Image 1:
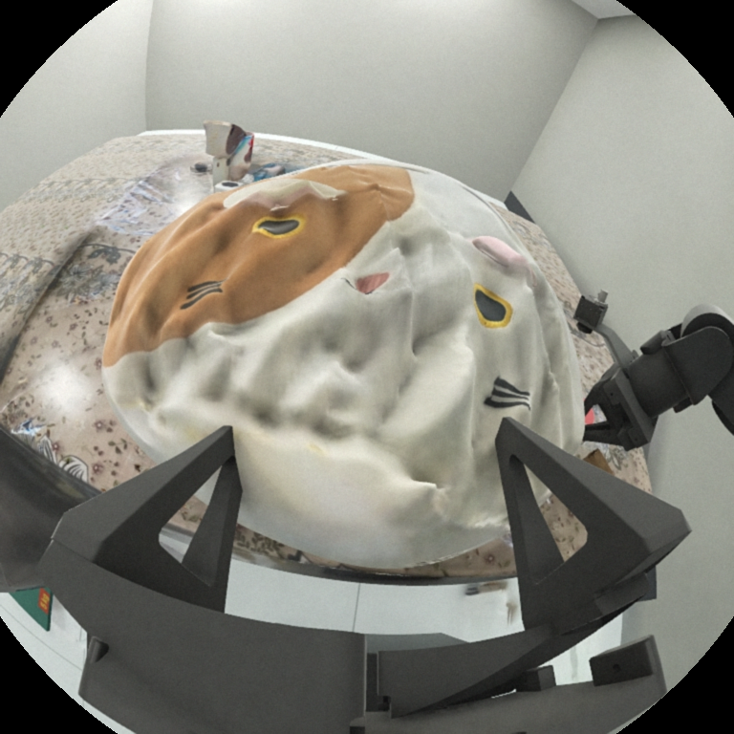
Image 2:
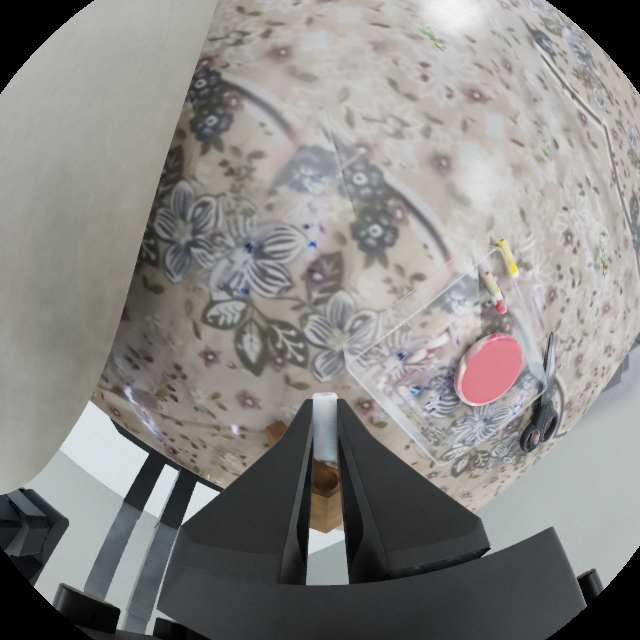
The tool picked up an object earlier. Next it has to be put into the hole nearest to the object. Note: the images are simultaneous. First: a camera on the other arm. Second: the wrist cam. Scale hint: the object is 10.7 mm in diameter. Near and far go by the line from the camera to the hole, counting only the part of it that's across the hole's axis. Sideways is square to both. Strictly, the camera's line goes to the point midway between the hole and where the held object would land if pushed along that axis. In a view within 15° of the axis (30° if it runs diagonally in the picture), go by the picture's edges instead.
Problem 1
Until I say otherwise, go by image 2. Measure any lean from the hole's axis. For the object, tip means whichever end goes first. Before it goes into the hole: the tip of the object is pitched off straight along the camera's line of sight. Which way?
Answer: Toward the lens
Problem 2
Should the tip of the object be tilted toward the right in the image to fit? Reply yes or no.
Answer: no
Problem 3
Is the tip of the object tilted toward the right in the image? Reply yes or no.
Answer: yes
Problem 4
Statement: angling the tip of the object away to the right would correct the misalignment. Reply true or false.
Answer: false
